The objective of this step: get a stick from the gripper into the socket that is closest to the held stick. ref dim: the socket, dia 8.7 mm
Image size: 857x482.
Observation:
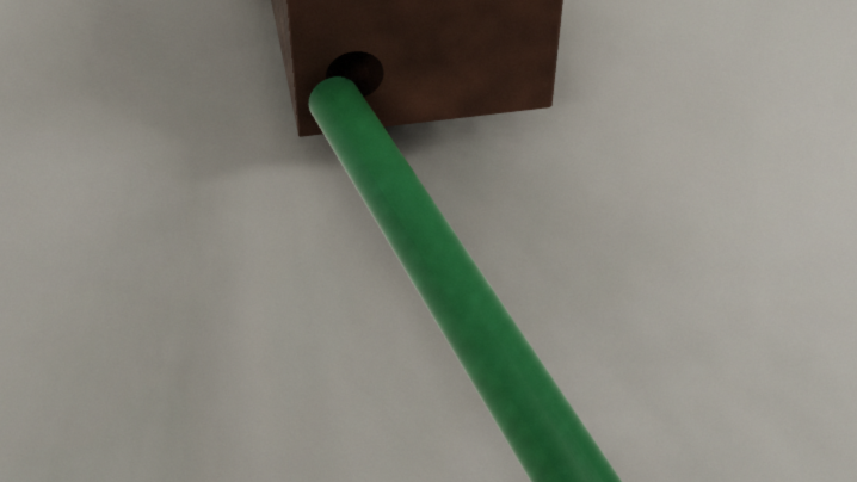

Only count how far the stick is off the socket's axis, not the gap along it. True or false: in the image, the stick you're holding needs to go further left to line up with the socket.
False
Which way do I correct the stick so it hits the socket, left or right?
right
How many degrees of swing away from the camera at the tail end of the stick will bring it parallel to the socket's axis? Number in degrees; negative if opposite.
3.9
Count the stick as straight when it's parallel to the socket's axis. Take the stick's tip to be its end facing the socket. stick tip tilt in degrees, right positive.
-10.9
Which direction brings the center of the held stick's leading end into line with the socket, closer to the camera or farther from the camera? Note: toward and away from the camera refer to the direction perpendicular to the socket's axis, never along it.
Closer
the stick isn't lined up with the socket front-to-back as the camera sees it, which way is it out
back, away from the camera
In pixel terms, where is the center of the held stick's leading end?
[333, 99]
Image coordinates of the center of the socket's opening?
[354, 75]
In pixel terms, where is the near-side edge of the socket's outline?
[348, 52]
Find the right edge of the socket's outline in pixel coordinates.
[383, 68]
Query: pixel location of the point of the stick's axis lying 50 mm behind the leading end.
[466, 306]
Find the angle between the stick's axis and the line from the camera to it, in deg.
34.9 degrees
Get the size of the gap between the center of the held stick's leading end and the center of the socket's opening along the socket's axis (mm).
1.7 mm
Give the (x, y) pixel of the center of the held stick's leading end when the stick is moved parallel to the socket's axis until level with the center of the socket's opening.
[332, 93]
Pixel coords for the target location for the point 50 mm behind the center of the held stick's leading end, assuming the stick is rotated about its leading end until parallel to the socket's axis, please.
[395, 351]
